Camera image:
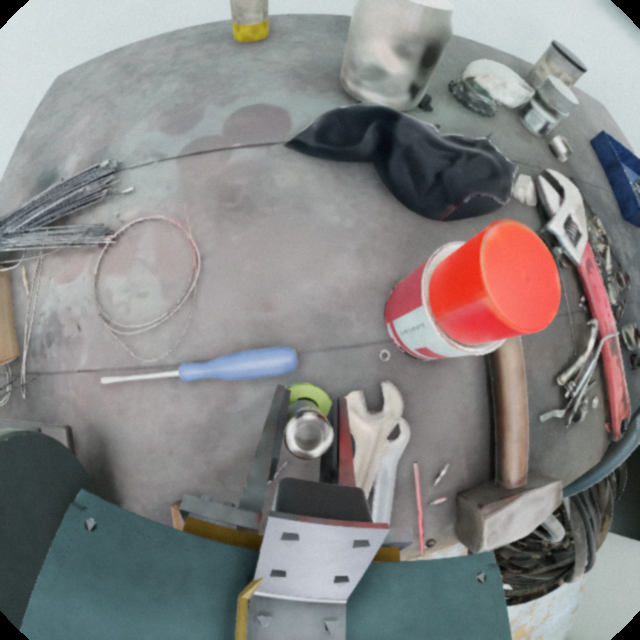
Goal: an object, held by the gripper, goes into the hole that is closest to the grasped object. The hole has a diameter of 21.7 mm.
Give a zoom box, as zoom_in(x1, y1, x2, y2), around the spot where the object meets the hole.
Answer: zoom_in(260, 370, 360, 470)
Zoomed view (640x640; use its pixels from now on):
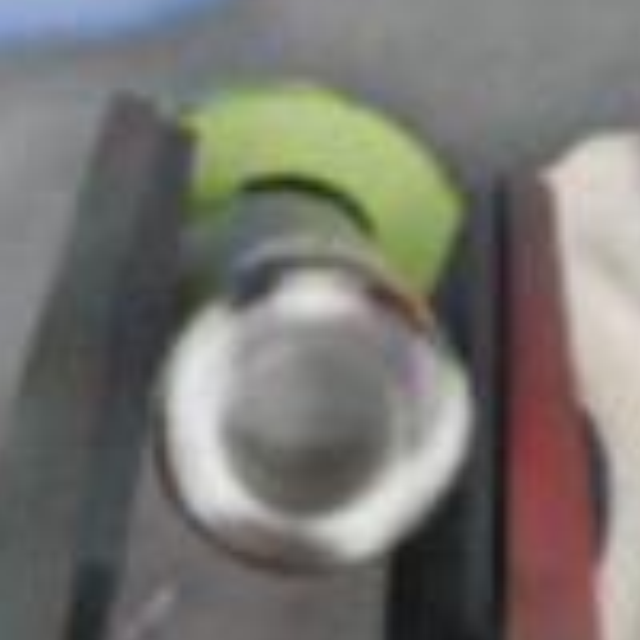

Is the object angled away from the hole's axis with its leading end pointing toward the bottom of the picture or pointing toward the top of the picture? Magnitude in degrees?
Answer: Up, 3 degrees

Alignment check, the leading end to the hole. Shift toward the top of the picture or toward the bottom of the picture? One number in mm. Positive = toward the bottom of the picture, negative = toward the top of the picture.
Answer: 1.2

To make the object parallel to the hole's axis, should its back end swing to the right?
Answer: No

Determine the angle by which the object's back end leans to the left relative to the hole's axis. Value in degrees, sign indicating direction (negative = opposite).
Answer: -2
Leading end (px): [274, 300]
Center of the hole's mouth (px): [284, 279]
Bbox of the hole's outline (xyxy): [176, 174, 391, 382]
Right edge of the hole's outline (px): [392, 278]
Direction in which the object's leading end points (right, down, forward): [-0.12, 0.12, 0.98]
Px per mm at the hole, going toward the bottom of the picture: 9.7

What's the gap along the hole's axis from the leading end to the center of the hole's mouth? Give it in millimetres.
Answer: Unclear when looking along the axis: about 16 to 37 mm. A look from the side would help.
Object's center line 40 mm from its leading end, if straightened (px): [295, 388]
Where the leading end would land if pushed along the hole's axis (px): [266, 267]
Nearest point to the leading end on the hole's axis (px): [294, 313]
